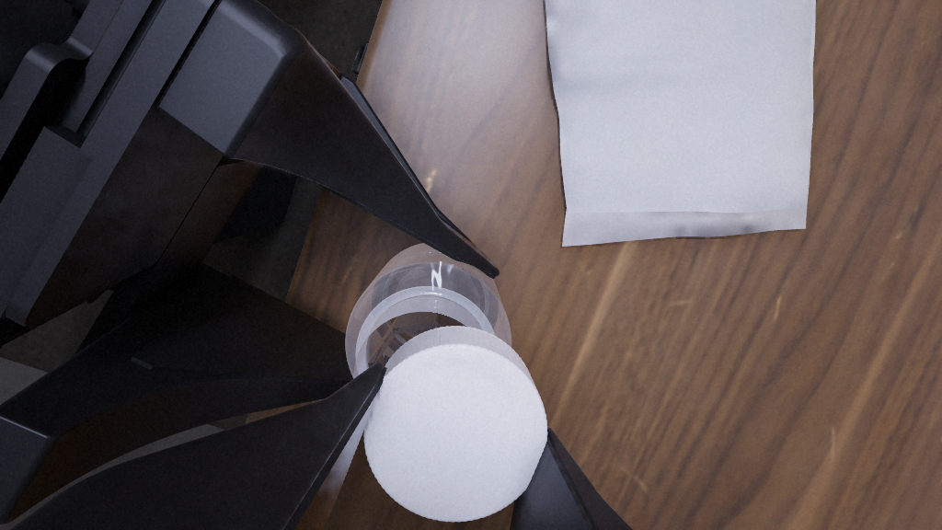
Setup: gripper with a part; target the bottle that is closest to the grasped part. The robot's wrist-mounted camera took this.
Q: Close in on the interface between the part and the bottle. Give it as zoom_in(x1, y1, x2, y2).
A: zoom_in(330, 260, 600, 530)
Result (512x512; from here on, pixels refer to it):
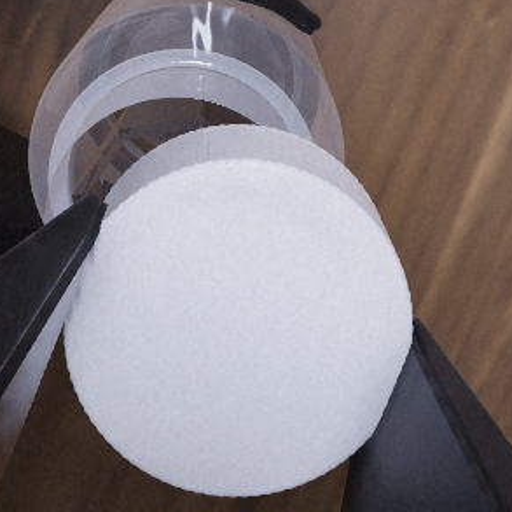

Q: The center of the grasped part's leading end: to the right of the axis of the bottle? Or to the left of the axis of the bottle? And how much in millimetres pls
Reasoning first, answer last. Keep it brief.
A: Leading end at [237, 274], bottle at [178, 218]
Gap along the axis ≈ 3.5 mm
Pushed straight on, it lands at [237, 263]
Its miss has a component of 62.2 px to the right
Scale that way ≈ 8.12 px/mm
Offset = 62.2 / 8.12 = 7.7 mm
Answer: right, 7.7 mm

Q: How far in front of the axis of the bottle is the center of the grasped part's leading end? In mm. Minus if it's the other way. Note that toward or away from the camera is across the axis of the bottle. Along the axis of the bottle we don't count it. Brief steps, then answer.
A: Leading end at [237, 274], bottle at [178, 218]
Gap along the axis ≈ 3.5 mm
Pushed straight on, it lands at [237, 263]
Its miss has a component of 40.7 px away from the viewer
Scale that way ≈ 7.73 px/mm
Offset = 40.7 / 7.73 = 5.3 mm
Answer: -5.3

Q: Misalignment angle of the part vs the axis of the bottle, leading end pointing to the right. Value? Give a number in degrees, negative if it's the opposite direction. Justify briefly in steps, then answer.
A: Leading end at [237, 274]
10 mm back along its center line: [238, 304]
If it were straight, that would be at [237, 310]
The difference has a component of 0.2 px to the right
At about 8.95 px/mm, that's 0.2 / 8.95 = 0.0 mm
Its tail end leans asin(0.0 / 10) = 0° that way
Answer: 0

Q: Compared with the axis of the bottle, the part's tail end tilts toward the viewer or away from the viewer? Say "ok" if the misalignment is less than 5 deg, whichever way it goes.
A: ok

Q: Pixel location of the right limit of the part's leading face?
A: [389, 283]

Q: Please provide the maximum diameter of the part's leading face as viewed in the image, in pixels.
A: 307 px

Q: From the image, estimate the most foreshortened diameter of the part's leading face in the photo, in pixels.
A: 295 px

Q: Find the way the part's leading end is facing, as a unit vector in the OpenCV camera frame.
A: [-0.03, -0.10, 0.99]

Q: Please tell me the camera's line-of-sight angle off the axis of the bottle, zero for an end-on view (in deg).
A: 20 deg

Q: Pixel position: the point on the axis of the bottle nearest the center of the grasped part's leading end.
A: [176, 229]
